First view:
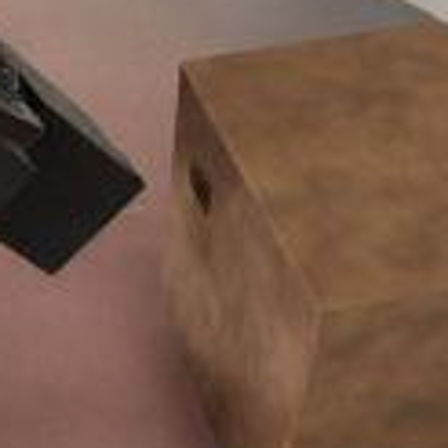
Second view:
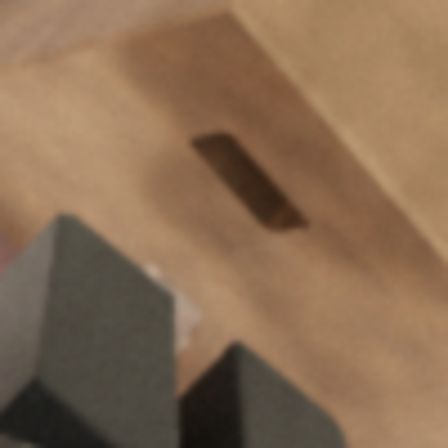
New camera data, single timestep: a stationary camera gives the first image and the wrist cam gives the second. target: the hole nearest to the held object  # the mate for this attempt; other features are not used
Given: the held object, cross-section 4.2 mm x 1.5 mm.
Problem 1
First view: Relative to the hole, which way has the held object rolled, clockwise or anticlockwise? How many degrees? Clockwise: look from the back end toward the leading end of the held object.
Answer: clockwise, 2°

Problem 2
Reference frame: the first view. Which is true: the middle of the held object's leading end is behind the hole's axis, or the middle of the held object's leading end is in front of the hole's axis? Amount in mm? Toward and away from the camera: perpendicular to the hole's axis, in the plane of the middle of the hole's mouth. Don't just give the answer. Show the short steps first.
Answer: The first view: leading end at (140, 197), hole at (200, 186)
The second view: leading end at (172, 288), hole at (248, 182)
Let g be the gap along the axis, d the offset away from the first view's camera, and s the offset downward in the first view
s ≈ 0.1 mm
In the first view it looks 7.1 mm out along the axis: 0.96 g + 0.29 d = 7.1
In the second view it looks 0.4 mm across the axis (right is positive): -0.94 d + 0.35 s = 0.4
Solving: g = 7.5 mm, d = -0.4 mm
Answer: in front, 0.4 mm

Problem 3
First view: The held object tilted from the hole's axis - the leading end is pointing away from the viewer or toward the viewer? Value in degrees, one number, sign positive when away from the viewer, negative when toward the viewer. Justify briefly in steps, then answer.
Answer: If it were straight, the held object would be seen about 76° from end-on
It's seen about 71° from end-on
Its back end leans 76 - 71 = 5° toward the viewer, so its leading end points away from the viewer
Answer: 5

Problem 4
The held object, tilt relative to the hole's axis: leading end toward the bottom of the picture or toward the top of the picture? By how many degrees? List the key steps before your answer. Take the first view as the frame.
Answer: Leading end at (140, 197)
10 mm back along its center line: (61, 212)
If it were straight, that would be at (59, 210)
The difference has a component of 2.2 px toward the bottom of the picture
At about 8.3 px/mm, that's 2.2 / 8.3 = 0.3 mm
Its back end leans asin(0.3 / 10) = 2° that way, so its leading end points toward the top of the picture
Answer: up, 2°
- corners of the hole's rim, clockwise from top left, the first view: (192, 154), (211, 190), (207, 218), (189, 182)
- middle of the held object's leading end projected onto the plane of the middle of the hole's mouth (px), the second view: (254, 187)
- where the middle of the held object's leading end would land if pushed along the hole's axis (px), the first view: (201, 187)

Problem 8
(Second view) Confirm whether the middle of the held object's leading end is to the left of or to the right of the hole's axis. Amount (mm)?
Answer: right, 0.4 mm

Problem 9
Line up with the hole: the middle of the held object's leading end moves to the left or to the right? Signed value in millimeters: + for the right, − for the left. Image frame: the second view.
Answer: -0.4
